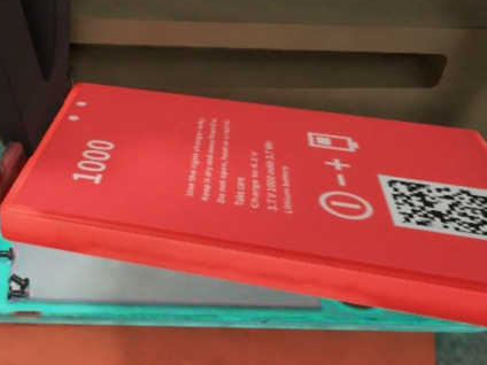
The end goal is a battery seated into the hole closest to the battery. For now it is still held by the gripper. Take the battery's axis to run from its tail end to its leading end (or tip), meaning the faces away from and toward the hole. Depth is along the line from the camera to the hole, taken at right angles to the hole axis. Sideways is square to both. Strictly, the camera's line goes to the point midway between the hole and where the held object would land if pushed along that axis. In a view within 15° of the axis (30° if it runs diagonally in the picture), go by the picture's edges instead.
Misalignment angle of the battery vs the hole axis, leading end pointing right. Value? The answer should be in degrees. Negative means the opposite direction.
8
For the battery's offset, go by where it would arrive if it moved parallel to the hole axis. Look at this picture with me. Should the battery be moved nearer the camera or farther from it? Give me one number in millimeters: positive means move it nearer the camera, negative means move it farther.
+2.2 mm
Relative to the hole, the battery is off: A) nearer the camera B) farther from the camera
B
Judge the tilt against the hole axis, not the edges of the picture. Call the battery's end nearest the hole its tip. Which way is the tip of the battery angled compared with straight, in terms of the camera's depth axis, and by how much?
Away from the camera, 13°
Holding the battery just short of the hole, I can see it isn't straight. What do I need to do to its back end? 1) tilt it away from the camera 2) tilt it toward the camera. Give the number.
1
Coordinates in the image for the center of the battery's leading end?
[251, 113]
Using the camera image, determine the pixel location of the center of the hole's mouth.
[246, 71]
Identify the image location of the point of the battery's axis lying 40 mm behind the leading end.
[253, 255]
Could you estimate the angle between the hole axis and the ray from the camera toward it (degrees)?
34°
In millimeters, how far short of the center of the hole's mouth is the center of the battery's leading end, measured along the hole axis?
9.5 mm
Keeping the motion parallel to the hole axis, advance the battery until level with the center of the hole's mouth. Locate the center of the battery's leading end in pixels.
[240, 84]
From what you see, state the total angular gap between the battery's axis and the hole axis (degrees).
15°
